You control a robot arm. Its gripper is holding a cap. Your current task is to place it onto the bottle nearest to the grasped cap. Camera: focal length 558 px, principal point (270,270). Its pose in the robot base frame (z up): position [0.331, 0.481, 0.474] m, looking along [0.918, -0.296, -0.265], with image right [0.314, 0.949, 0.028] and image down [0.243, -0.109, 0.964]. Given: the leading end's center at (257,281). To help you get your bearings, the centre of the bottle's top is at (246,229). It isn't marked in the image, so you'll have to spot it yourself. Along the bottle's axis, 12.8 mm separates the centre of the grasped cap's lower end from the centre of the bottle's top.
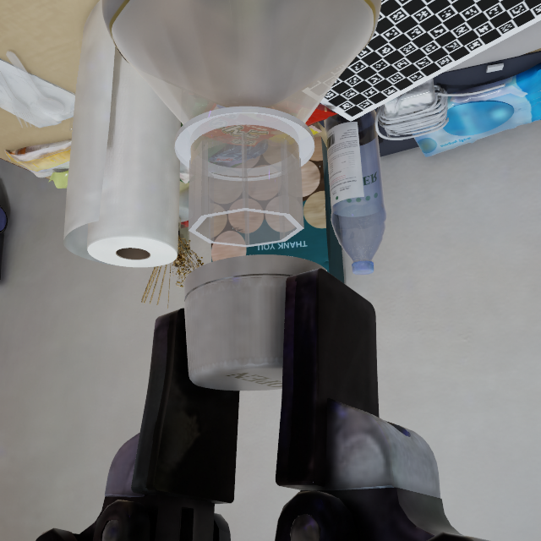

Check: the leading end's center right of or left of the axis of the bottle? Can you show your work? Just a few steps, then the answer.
Leading end at (257,281), bottle at (246,229)
Gap along the axis ≈ 12.8 mm
Pushed straight on, it lands at (255,225)
Its miss has a component of 9.4 px right
Scale that way ≈ 4.48 px/mm
Offset = 9.4 / 4.48 = 2.1 mm
So: Right

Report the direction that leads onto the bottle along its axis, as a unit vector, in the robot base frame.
[0.00, 0.00, -1.00]

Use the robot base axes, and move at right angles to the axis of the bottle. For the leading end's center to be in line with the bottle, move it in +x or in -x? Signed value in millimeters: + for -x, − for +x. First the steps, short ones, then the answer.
Move right ≈ -2.1 mm, along [0.34, 0.94, 0.00]
Move away from the camera ≈ 2.3 mm, along [0.94, -0.34, 0.00]
x: -2.1 × 0.34 + 2.3 × 0.94 = 1.4 mm
So: -1.4

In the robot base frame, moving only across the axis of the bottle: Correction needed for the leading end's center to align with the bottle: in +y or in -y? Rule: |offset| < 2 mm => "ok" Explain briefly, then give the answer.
Move right ≈ -2.1 mm, along [0.34, 0.94, 0.00]
Move away from the camera ≈ 2.3 mm, along [0.94, -0.34, 0.00]
y: -2.1 × 0.94 + 2.3 × -0.34 = -2.8 mm
So: -y

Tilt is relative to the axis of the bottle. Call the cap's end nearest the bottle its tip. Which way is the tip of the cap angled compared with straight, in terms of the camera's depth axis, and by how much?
Away from the camera, 5°

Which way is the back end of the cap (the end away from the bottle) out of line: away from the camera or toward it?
Toward it

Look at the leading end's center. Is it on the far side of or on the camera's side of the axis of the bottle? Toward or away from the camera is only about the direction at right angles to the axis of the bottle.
Camera's side

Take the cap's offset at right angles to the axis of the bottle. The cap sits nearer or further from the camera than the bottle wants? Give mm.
Nearer, 2.3 mm.

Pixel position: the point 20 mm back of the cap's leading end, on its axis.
(261,374)

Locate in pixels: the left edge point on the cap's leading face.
(184,284)

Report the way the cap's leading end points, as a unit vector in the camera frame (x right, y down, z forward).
[-0.05, -0.94, 0.34]

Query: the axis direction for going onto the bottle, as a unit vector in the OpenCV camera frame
[-0.03, -0.96, 0.27]
